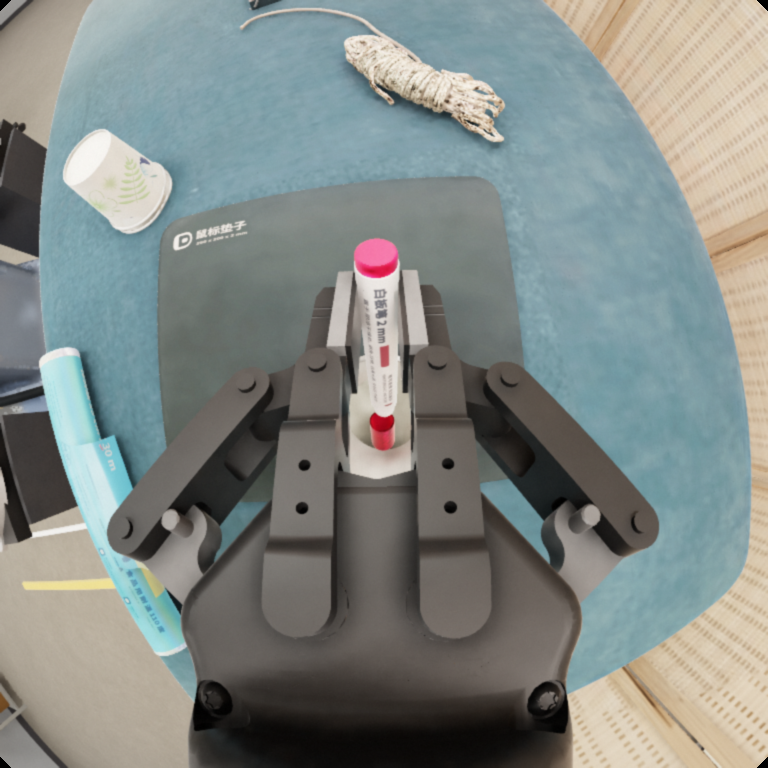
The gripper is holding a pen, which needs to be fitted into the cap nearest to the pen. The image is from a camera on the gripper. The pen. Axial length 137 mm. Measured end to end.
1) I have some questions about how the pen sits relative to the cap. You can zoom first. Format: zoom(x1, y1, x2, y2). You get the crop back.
zoom(350, 370, 450, 470)
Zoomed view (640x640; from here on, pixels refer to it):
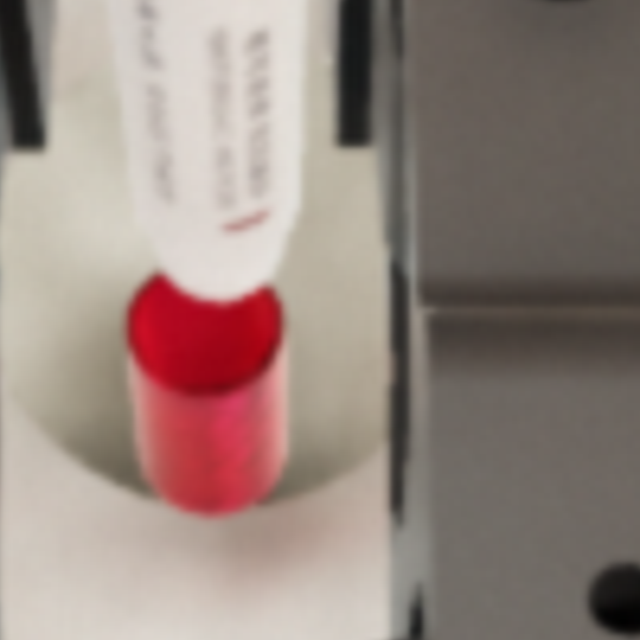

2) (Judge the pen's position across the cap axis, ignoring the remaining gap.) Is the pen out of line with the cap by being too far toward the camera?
No

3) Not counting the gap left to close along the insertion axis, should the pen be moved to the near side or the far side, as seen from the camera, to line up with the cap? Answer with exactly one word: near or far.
near

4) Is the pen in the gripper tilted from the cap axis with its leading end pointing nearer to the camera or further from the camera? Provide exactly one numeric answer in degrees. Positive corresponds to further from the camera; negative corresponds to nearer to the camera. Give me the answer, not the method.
7

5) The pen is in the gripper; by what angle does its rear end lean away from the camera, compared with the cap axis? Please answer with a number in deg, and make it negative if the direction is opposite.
-7

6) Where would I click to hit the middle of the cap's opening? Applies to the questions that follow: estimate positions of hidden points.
[204, 324]

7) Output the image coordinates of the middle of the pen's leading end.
[222, 289]

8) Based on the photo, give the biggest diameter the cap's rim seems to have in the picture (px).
139

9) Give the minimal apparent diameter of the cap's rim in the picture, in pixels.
123

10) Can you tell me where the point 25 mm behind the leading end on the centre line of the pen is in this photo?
[217, 188]

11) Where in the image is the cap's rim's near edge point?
[207, 386]

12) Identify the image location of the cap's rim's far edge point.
[201, 262]

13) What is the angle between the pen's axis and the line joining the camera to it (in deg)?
21

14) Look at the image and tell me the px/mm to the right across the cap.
10.2

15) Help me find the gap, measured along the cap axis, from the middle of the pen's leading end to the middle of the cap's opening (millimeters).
4.1

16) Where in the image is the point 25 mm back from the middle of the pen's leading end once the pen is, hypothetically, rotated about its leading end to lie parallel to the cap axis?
[216, 156]

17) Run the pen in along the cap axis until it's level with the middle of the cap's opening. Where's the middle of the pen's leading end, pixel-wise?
[223, 308]

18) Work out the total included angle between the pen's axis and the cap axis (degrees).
7
